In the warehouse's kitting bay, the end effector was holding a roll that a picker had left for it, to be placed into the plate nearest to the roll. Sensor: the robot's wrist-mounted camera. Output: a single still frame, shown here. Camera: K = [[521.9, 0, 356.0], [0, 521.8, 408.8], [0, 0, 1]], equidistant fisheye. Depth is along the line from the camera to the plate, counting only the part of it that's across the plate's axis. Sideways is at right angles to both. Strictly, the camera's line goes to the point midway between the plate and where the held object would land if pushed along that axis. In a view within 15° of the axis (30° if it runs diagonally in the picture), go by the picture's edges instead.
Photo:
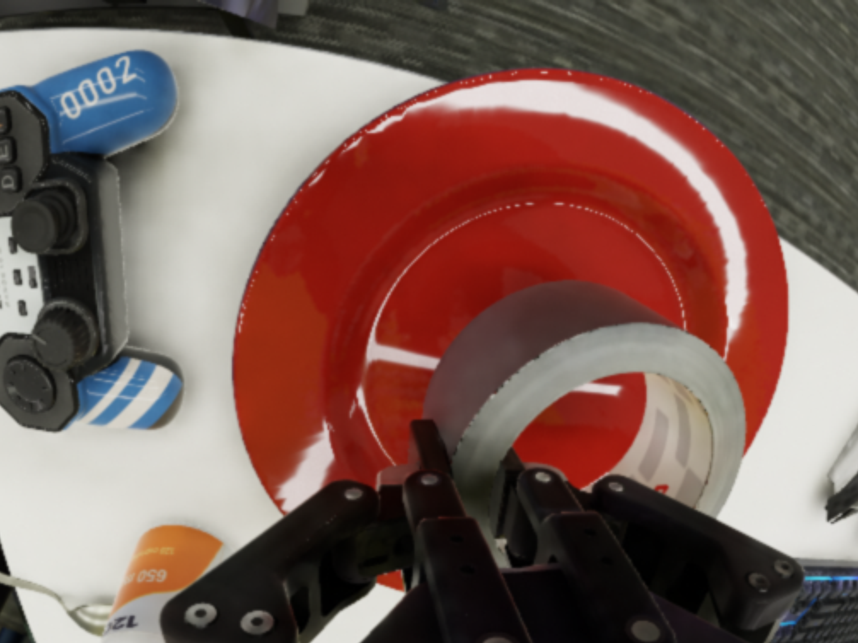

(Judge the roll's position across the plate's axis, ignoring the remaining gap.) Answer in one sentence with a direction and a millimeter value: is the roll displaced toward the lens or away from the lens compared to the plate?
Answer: It is displaced 10.6 mm toward the lens.

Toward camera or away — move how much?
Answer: 10.6 mm away from the camera.

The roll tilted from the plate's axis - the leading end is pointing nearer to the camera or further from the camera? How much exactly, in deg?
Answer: 4° further

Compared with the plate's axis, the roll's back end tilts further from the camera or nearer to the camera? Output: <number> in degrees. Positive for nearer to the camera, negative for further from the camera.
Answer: 4

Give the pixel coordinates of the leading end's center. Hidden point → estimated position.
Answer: (558, 416)

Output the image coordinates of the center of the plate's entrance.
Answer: (548, 404)

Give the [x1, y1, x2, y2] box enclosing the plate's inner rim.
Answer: [245, 91, 775, 596]

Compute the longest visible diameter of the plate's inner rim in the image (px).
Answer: 554

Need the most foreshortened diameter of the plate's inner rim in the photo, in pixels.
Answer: 484

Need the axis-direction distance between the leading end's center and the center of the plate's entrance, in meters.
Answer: 0.0237

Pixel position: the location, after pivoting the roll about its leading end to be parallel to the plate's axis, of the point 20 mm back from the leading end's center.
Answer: (578, 447)

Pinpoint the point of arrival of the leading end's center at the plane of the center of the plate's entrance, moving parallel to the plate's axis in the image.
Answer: (539, 386)

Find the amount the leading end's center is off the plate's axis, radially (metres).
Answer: 0.0106
